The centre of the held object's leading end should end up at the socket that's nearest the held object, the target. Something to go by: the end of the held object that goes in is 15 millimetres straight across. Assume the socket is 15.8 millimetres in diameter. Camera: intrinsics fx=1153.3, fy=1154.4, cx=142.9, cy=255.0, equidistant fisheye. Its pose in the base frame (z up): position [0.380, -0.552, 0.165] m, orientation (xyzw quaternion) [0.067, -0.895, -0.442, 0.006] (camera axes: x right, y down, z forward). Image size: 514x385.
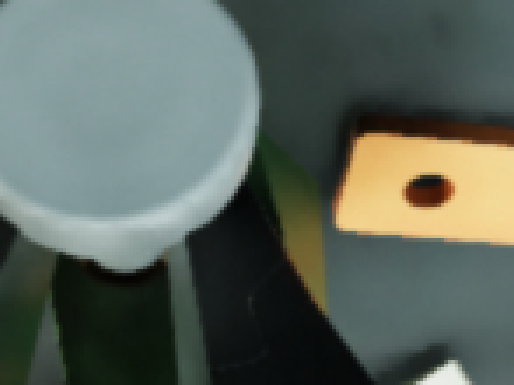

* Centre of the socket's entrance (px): (124, 236)
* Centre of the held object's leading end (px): (125, 228)
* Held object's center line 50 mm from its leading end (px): (107, 100)
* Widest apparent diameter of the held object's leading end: 92 px
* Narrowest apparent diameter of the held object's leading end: 87 px
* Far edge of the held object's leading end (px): (123, 184)
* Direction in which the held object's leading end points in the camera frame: [0.03, 0.26, 0.97]
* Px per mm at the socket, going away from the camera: 6.1
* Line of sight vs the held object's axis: 16 degrees
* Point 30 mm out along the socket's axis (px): (119, 146)
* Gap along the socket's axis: 2.6 mm
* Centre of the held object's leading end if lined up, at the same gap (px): (123, 229)
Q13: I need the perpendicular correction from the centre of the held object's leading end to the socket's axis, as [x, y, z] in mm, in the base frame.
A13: [0.3, 0.1, 0.2]
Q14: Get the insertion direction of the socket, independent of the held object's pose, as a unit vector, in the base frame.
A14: [-0.11, 0.96, -0.27]
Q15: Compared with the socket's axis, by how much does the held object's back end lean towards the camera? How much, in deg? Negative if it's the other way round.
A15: +7
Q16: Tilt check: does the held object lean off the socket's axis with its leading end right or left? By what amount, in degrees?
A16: Right, 2 degrees
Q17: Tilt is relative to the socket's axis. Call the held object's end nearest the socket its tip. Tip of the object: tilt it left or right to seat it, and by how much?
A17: Left by 2°
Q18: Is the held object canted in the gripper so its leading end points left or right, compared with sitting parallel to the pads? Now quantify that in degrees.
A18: Right, 1 degree
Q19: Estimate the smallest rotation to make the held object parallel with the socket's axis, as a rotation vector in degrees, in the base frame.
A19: [7, 1, -1]
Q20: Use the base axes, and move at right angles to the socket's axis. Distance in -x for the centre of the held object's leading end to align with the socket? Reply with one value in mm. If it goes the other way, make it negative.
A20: -0.3
